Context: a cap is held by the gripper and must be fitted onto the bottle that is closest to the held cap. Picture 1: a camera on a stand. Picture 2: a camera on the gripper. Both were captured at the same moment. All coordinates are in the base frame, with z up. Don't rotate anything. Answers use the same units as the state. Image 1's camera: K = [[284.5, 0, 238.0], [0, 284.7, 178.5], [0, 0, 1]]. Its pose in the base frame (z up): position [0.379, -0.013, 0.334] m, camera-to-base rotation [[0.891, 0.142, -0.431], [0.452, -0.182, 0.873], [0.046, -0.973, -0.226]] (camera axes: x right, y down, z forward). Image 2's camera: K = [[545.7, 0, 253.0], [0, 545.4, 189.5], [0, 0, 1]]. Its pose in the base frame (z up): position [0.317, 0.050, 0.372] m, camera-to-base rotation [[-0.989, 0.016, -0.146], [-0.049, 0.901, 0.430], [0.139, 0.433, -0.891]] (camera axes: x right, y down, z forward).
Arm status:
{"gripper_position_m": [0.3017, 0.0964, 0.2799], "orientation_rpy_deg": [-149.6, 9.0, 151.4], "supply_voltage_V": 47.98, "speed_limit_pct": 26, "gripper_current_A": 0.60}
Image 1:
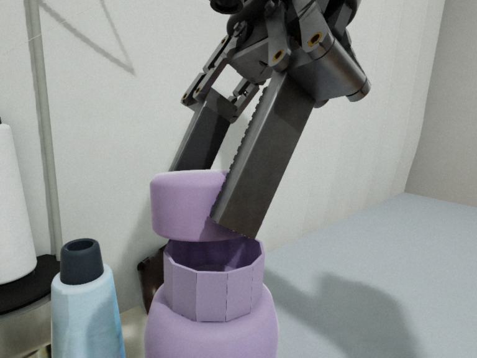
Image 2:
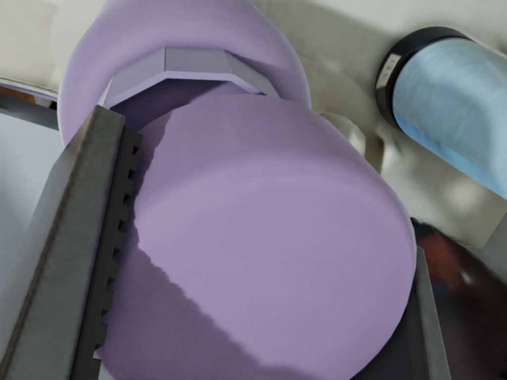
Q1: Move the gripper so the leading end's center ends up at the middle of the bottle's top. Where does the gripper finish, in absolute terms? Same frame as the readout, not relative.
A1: [0.3085, 0.0923, 0.2713]
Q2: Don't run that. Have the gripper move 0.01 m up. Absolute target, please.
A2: [0.3017, 0.0964, 0.2899]
